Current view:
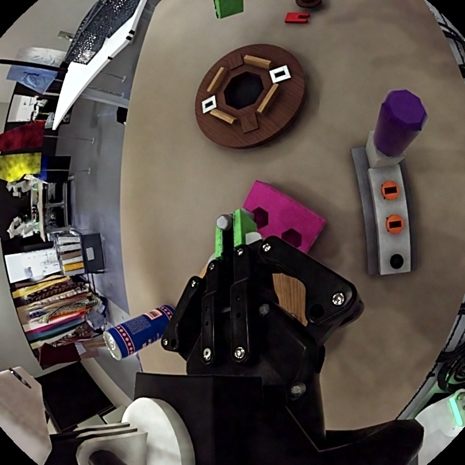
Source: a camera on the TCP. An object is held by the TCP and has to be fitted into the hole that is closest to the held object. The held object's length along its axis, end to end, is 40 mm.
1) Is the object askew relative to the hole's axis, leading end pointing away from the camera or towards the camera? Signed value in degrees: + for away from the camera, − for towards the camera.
4

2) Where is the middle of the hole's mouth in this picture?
(258, 218)

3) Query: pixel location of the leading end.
(244, 219)

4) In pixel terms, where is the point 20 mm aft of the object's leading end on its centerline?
(234, 221)

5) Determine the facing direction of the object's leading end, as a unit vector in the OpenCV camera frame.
[0.46, -0.11, 0.88]

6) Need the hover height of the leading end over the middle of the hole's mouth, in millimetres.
29.7

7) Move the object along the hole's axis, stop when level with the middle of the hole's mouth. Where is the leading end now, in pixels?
(258, 217)
